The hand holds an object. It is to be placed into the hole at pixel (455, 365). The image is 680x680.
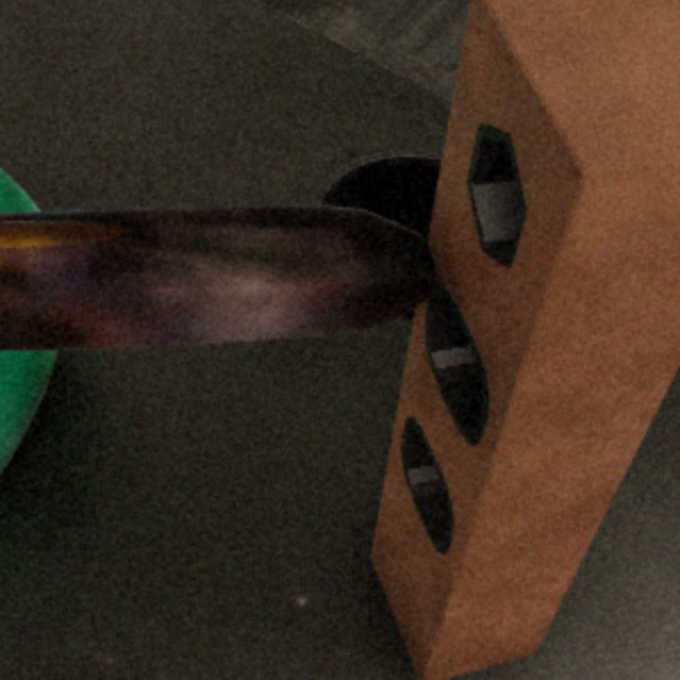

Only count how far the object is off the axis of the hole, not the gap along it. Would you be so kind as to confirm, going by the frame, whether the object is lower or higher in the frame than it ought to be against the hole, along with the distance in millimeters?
Higher, 17.0 mm

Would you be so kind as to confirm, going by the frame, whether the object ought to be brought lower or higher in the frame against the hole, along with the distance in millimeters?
Lower, 17.0 mm

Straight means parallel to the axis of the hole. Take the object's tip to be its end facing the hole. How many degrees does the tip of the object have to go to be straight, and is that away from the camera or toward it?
3.0°, away from the camera

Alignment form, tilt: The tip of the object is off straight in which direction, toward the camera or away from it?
The tip is off straight by 3.0° toward the camera.

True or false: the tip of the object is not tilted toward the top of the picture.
True

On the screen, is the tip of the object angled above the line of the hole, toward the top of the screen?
No
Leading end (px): (426, 267)
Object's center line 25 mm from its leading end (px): (280, 269)
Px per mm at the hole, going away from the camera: 2.0
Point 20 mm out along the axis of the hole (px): (346, 382)
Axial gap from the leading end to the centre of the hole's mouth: 2.3 mm
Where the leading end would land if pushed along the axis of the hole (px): (439, 265)
